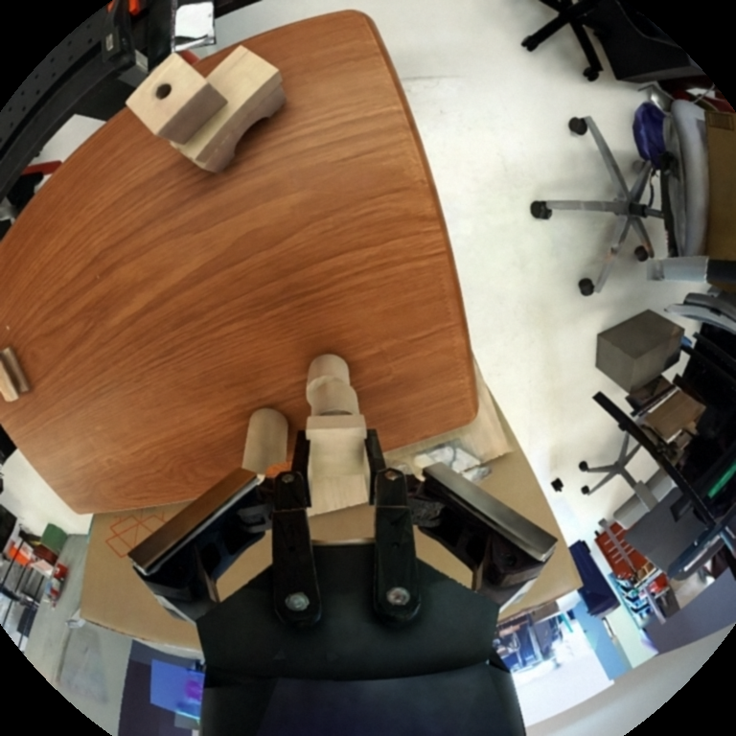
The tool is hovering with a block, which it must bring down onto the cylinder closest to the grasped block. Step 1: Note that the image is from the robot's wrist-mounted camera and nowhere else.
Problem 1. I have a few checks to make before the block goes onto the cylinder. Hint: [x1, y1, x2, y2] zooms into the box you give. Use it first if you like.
[290, 390, 390, 490]
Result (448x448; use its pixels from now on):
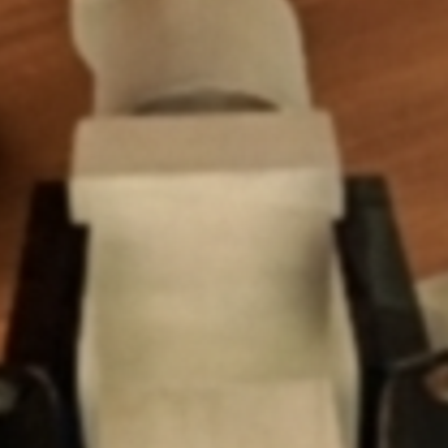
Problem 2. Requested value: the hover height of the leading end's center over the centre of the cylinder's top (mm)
7.5 mm
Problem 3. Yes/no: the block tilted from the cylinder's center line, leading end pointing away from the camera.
yes
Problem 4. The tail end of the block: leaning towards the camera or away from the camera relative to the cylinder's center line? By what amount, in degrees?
towards, 10°
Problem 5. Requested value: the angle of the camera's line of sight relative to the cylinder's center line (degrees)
40°
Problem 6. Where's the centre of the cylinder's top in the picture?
(206, 179)
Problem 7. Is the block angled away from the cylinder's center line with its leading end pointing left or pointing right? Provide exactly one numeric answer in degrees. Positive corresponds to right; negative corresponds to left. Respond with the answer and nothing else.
0
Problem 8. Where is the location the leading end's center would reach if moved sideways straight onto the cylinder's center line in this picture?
(207, 218)
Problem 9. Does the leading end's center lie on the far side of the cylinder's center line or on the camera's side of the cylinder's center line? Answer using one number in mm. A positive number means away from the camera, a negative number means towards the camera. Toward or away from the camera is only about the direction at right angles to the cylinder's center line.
0.0
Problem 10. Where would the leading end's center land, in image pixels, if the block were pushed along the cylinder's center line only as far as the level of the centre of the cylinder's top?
(207, 178)
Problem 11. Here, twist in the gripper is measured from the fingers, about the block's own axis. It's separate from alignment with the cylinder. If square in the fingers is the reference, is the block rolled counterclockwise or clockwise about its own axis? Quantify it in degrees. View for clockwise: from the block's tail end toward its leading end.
counterclockwise, 2°
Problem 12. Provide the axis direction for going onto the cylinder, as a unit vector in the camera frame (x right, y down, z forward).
[-0.11, -0.48, 0.87]
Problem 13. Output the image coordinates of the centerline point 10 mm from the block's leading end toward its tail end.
(210, 263)
